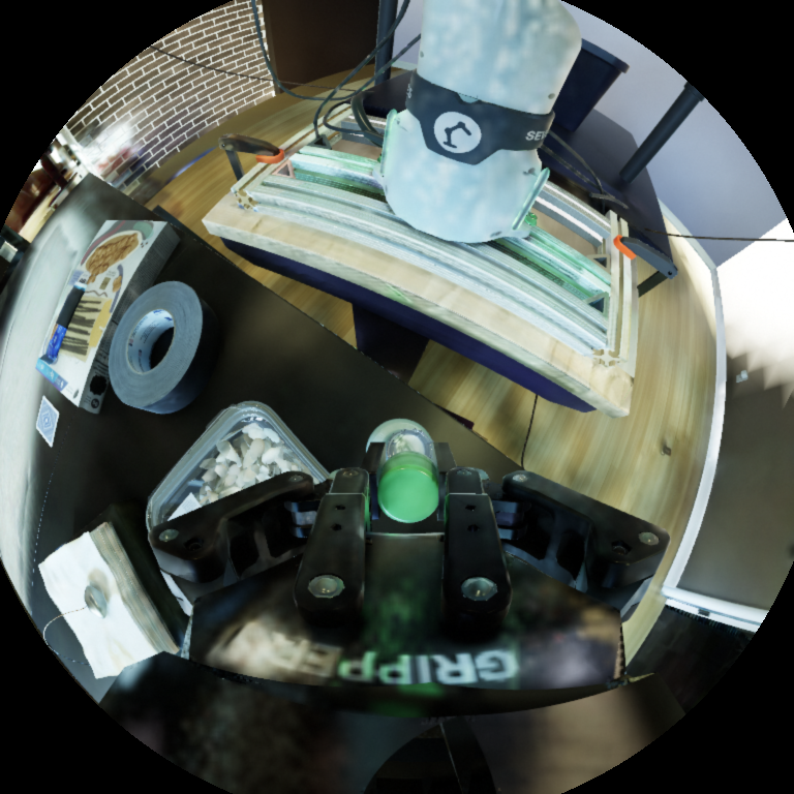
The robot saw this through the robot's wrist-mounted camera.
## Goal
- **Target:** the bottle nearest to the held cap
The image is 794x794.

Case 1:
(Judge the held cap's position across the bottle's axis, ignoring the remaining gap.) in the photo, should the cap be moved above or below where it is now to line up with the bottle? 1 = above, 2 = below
1
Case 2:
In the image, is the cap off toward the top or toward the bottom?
Bottom
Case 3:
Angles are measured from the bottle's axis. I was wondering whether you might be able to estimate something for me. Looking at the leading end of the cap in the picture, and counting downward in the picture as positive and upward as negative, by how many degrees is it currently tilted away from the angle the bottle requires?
-16°
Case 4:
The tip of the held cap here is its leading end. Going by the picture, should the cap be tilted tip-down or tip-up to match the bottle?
tip-down
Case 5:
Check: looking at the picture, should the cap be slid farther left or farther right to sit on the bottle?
Farther right
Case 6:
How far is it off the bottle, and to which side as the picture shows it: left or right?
3 mm to the left
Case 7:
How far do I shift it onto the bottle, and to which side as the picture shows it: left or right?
3 mm to the right
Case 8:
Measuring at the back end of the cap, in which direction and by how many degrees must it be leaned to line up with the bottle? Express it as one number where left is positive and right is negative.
-7°
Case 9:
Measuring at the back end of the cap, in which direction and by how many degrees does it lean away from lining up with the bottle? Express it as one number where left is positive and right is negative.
+7°
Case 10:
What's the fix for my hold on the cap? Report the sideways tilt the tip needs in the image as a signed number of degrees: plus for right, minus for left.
-7°
